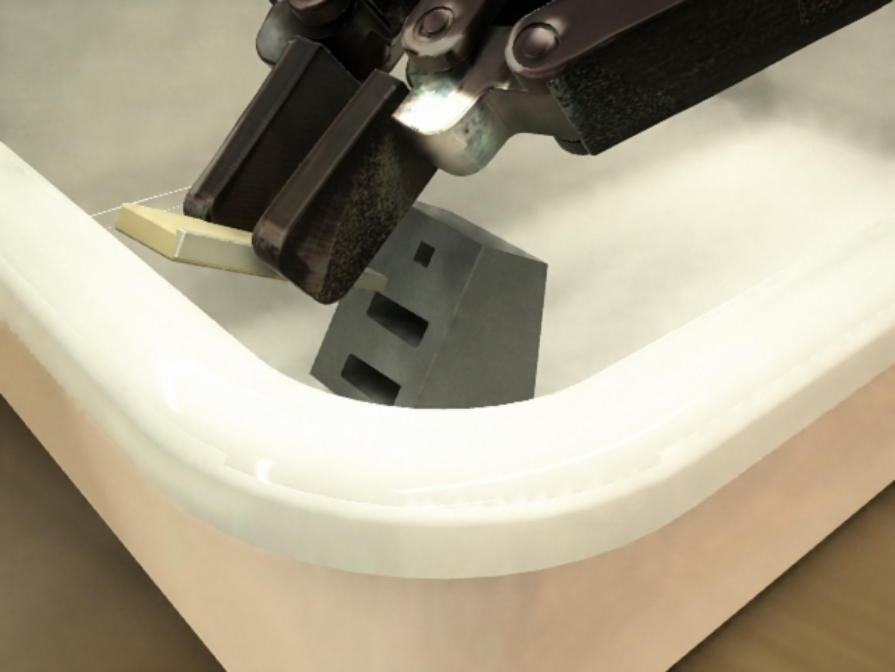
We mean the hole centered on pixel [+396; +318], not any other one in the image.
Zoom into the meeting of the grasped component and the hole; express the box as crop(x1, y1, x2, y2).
crop(100, 30, 500, 430)
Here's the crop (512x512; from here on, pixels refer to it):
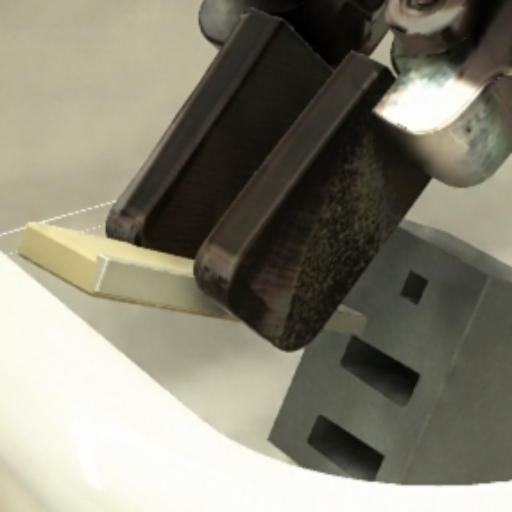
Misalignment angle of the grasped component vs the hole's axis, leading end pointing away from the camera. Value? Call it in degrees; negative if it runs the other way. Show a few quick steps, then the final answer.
If it were straight, the grasped component would be seen about 45° from end-on
It's seen about 37° from end-on
Its rear end leans 45 - 37 = 8° towards the camera, so its leading end points away from the camera
Answer: 8
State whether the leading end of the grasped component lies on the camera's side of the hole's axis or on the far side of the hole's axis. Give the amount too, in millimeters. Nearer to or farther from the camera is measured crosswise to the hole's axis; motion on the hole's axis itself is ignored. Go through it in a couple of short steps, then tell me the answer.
Leading end at (336, 312), hole at (378, 369)
Gap along the axis ≈ 7.8 mm
Pushed straight in, it lands at (371, 320)
Its miss has a component of 17.0 px away from the camera
Scale that way ≈ 4.62 px/mm
Offset = 17.0 / 4.62 = 3.7 mm
Answer: 3.7 mm to the far side
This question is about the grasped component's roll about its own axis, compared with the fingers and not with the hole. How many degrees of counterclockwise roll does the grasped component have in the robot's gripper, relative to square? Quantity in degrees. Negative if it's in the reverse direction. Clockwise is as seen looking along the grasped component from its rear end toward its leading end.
3
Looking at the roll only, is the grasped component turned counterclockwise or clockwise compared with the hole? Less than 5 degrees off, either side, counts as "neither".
neither
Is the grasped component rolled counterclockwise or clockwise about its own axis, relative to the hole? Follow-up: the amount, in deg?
3 degrees counterclockwise
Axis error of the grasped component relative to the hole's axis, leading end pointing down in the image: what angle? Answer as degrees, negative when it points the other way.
-1
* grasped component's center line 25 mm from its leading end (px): (230, 291)
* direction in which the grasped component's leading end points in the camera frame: [0.52, 0.07, 0.85]
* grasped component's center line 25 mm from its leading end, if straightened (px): (212, 285)
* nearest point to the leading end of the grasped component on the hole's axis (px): (344, 363)
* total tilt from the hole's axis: 8 degrees
